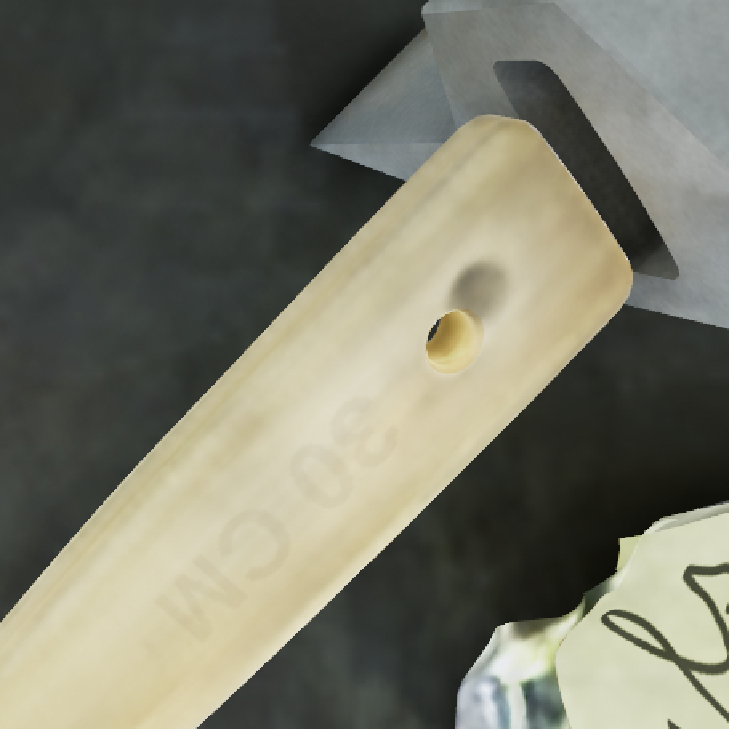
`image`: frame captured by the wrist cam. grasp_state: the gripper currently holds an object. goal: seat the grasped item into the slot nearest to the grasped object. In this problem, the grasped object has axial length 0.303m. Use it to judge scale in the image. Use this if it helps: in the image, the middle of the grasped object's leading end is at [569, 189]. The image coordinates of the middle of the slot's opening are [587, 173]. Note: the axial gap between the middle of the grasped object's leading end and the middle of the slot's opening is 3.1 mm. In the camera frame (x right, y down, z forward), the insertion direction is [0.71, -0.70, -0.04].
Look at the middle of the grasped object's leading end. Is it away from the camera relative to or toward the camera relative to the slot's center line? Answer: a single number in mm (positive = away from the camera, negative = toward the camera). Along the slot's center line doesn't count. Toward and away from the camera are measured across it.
-1.5

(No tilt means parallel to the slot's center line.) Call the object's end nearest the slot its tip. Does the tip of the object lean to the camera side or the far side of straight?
It leans to the camera side, by 4°.

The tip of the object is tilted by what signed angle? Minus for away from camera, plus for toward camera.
+4°

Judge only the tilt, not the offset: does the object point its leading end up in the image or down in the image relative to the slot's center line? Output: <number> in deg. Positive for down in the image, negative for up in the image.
-1

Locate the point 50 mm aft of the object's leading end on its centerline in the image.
[223, 540]

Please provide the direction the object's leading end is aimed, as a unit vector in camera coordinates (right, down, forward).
[0.70, -0.71, -0.11]

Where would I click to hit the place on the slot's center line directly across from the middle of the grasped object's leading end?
[565, 194]

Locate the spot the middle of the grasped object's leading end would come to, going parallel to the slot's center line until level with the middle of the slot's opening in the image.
[591, 168]
